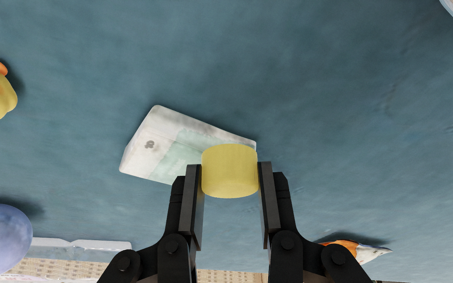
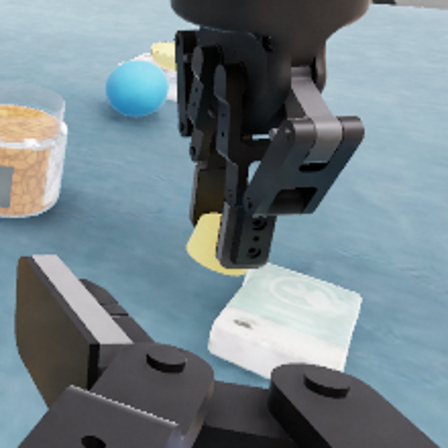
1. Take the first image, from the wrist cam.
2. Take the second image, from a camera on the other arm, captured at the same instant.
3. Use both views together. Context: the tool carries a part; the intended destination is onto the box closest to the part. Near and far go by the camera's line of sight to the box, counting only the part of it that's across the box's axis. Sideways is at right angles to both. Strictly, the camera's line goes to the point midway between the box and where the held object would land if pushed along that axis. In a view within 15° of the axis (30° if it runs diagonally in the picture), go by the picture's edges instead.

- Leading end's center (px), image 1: (229, 155)
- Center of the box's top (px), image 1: (185, 170)
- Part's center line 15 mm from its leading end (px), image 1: (230, 182)
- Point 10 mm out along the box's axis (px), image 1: (184, 184)
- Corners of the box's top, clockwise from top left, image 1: (143, 130), (255, 168), (215, 198), (117, 172)
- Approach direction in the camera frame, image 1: [-0.02, -0.80, 0.60]
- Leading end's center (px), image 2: (216, 258)
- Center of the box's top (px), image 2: (291, 307)
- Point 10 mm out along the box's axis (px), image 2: (297, 291)
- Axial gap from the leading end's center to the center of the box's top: 7.7 mm
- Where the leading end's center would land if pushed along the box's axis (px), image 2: (213, 270)
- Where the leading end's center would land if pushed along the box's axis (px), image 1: (228, 144)

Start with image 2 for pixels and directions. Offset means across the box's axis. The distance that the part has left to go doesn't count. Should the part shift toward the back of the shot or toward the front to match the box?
Toward the front

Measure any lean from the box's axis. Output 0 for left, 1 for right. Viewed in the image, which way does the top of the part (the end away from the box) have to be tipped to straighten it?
0

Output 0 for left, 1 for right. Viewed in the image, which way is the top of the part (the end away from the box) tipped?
1

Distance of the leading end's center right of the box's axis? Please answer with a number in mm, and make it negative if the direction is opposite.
-36.6

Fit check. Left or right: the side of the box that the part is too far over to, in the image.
Left
